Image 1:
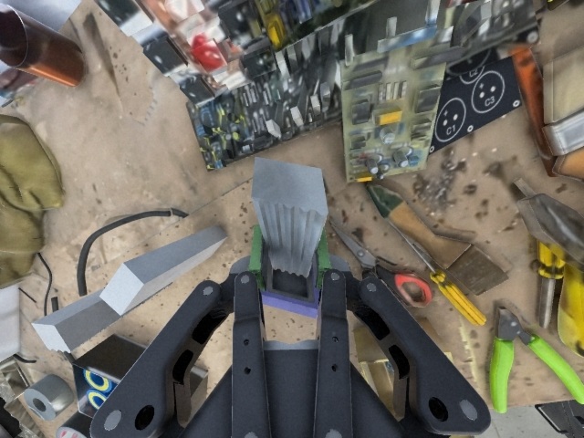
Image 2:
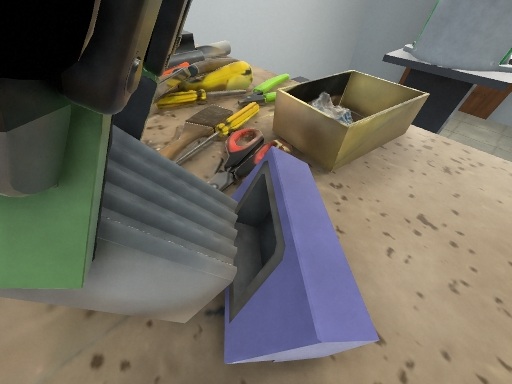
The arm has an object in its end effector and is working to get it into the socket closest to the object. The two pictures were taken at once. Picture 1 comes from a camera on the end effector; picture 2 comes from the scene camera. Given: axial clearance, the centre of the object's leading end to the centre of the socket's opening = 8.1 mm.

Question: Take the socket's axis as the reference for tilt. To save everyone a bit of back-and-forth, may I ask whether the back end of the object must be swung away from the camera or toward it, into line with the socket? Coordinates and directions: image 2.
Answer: Away

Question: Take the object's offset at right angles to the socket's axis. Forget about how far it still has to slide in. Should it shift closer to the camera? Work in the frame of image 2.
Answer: Yes

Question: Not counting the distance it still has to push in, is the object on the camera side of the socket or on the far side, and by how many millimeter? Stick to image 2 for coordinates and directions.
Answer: On the far side, 11 mm.
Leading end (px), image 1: (289, 259)
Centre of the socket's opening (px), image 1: (289, 278)
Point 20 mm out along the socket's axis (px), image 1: (289, 267)
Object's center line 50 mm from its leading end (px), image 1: (288, 237)
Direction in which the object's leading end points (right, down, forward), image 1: [0.00, 0.51, 0.86]
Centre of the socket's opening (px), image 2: (250, 232)
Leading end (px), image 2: (214, 254)
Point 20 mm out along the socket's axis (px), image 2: (201, 219)
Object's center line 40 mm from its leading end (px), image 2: (107, 213)
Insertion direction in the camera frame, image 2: [0.83, 0.31, 0.45]
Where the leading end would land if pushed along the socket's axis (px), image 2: (231, 258)
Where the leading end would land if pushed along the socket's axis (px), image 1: (289, 263)

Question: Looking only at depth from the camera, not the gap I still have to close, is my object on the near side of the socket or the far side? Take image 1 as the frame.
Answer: It's on the far side.

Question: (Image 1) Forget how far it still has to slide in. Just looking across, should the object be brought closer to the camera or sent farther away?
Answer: closer

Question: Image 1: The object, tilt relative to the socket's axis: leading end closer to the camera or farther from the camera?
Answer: Farther
